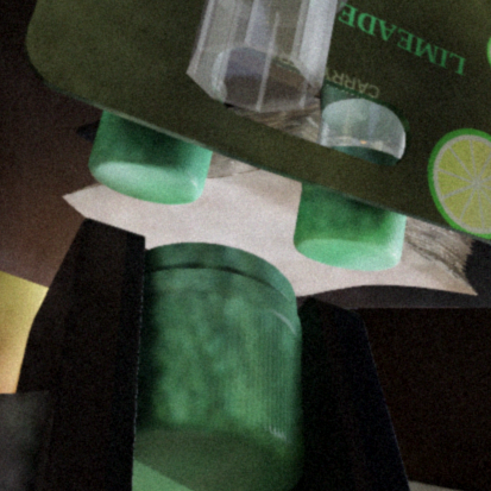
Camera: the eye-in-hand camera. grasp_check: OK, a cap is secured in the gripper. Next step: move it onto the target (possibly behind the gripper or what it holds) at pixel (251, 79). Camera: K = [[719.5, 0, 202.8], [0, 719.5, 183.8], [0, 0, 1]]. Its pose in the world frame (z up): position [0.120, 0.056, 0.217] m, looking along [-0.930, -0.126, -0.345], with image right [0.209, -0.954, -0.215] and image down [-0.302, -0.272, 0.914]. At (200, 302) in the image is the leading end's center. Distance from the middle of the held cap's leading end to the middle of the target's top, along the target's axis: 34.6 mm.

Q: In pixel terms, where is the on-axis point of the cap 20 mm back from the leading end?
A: (190, 452)

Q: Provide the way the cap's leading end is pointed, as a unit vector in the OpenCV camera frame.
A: [0.05, -0.72, 0.70]

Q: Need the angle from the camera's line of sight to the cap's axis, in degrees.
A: 55°

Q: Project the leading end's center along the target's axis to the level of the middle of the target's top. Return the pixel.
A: (251, 72)

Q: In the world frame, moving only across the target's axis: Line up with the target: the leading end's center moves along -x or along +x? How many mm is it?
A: -x, 1.9 mm

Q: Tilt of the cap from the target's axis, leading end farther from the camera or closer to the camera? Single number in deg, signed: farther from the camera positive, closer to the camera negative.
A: 24

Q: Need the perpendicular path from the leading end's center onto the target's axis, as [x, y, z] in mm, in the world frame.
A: [-1.9, -0.6, 0.0]

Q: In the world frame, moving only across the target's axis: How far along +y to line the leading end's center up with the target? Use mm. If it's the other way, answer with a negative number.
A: -0.6

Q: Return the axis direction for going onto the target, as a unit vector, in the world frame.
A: [0.00, 0.00, -1.00]

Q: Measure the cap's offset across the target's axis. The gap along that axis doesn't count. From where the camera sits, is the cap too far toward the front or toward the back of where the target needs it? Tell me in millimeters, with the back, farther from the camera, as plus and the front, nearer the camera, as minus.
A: -2.0 mm

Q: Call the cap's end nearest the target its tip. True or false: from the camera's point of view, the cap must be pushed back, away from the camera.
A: True

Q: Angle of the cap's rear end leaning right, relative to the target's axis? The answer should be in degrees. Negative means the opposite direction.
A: 7

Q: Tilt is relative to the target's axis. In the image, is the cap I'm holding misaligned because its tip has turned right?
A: No
